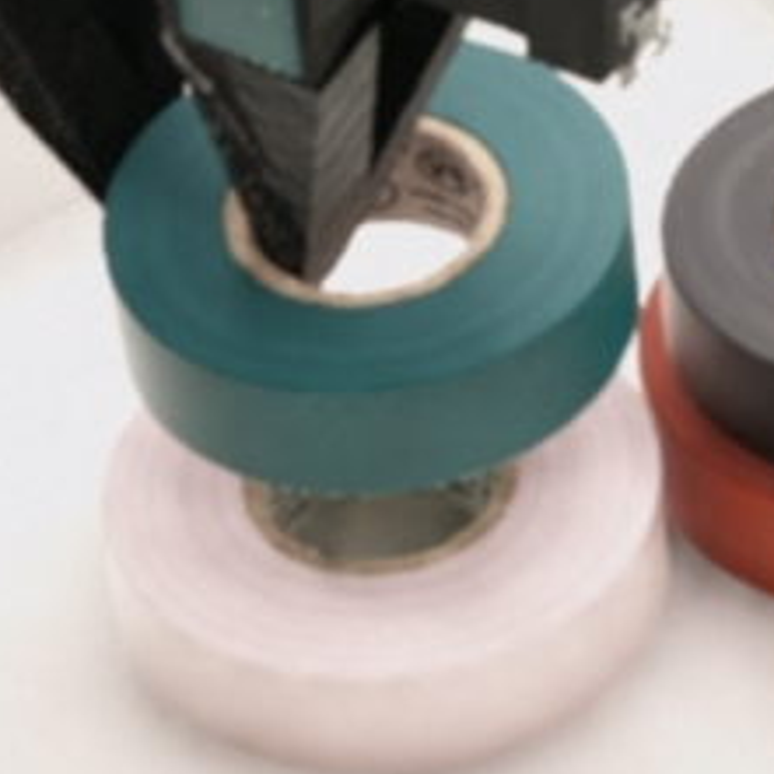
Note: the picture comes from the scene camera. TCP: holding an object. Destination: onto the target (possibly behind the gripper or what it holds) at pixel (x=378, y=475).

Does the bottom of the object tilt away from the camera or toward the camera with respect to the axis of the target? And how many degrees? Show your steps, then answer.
Bottom at [378, 308]
10 mm back along its center line: [371, 254]
If it were straight, that would be at [372, 252]
The difference has a component of 2.0 px toward the camera
At about 4.9 px/mm, that's 2.0 / 4.9 = 0.4 mm
Its upper end leans asin(0.4 / 10) = 2° that way, so its bottom points away from the camera
Answer: Away, 2°

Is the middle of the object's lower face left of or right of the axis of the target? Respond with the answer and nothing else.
Right

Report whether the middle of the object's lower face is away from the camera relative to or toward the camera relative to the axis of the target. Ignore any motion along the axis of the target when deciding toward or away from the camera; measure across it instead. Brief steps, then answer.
Bottom at [378, 308], target at [378, 475]
Gap along the axis ≈ 20.4 mm
Pushed straight on, it lands at [390, 420]
Its miss has a component of 53.5 px away from the camera
Scale that way ≈ 5.0 px/mm
Offset = 53.5 / 5.0 = 10.7 mm
Answer: Away

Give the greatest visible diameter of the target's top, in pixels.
561 px

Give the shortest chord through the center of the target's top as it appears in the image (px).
381 px

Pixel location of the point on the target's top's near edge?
[400, 675]

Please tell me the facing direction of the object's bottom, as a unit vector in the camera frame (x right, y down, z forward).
[0.14, 0.71, 0.68]

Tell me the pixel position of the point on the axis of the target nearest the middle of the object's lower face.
[366, 363]
